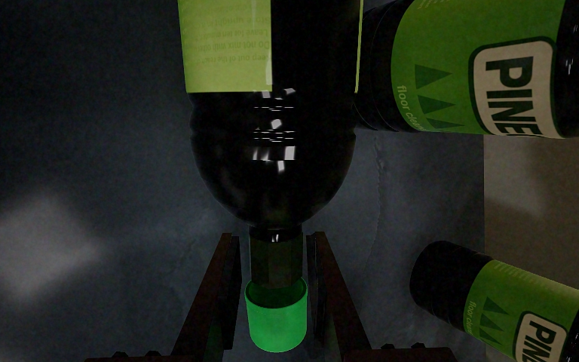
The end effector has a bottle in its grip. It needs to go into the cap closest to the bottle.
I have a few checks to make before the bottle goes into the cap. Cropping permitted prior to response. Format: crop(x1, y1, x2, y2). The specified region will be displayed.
crop(110, 52, 420, 362)
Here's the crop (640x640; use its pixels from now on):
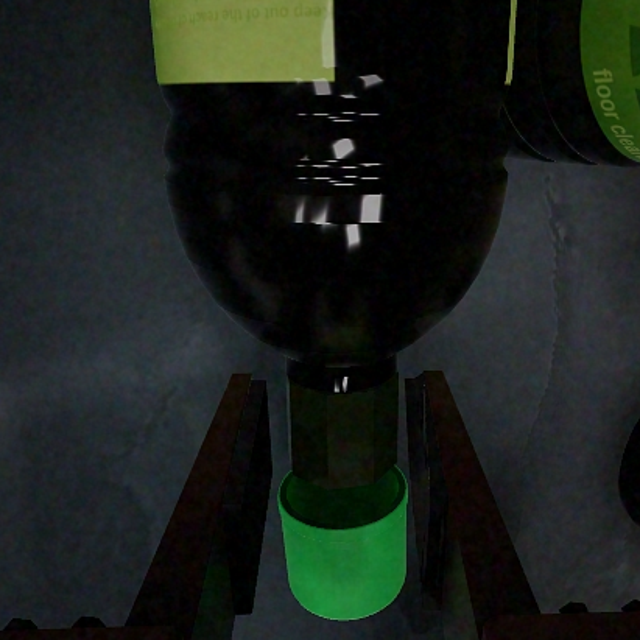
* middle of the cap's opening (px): [342, 487]
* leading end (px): [342, 456]
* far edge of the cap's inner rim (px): [341, 455]
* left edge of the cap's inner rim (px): [286, 491]
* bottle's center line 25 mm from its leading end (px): [340, 353]
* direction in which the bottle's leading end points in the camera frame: [0.00, 0.97, 0.26]
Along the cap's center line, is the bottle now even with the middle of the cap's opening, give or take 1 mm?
no
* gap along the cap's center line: 10.2 mm
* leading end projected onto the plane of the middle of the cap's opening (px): [344, 496]
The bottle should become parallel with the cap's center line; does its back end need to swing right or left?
left
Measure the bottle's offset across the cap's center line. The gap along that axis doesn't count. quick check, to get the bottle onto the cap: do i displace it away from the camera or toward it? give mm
away from the camera, 3.4 mm
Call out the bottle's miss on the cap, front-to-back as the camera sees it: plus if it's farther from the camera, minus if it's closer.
-3.4 mm
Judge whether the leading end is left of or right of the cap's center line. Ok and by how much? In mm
0.2 mm right
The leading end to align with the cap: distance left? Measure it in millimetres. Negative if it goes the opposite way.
0.2
